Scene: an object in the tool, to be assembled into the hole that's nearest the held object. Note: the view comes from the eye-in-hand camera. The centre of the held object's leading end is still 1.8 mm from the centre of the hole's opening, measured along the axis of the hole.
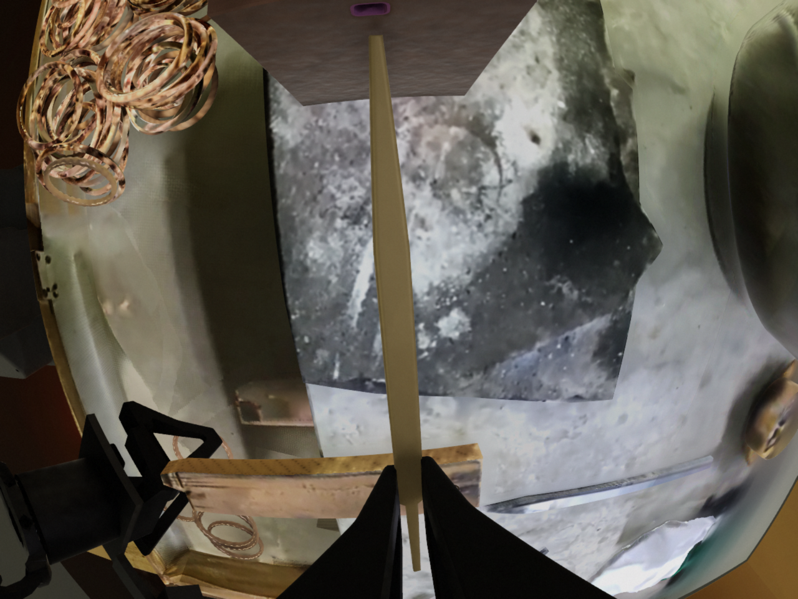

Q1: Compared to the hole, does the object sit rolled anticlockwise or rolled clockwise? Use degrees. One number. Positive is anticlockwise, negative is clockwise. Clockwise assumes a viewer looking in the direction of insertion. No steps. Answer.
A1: -11
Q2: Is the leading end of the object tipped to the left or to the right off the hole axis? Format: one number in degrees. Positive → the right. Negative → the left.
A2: -1
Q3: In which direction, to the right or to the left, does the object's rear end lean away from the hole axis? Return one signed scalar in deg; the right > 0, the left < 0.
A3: 1
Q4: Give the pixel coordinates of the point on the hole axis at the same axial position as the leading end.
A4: [370, 18]
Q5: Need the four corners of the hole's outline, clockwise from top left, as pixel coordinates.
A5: [352, 5], [387, 2], [387, 13], [354, 15]
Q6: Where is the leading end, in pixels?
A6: [375, 35]
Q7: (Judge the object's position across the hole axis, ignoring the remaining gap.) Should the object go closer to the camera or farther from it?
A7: Closer
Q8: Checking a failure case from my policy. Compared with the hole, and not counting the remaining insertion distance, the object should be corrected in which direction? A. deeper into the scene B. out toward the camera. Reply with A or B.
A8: B
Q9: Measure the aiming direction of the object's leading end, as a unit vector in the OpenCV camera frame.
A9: [-0.07, -0.91, -0.40]
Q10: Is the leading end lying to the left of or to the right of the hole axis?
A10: right
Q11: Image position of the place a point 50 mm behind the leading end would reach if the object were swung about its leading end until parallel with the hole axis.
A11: [392, 299]
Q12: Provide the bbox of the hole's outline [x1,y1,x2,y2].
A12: [352, 2, 387, 15]
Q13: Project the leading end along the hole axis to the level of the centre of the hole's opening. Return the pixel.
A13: [375, 27]
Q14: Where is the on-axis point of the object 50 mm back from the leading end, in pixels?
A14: [394, 287]
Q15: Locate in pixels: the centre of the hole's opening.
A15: [370, 9]
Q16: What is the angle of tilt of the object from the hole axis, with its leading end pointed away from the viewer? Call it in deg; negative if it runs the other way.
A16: -8
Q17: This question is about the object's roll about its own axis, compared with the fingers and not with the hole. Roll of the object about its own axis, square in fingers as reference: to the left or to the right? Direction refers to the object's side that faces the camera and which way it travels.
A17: right
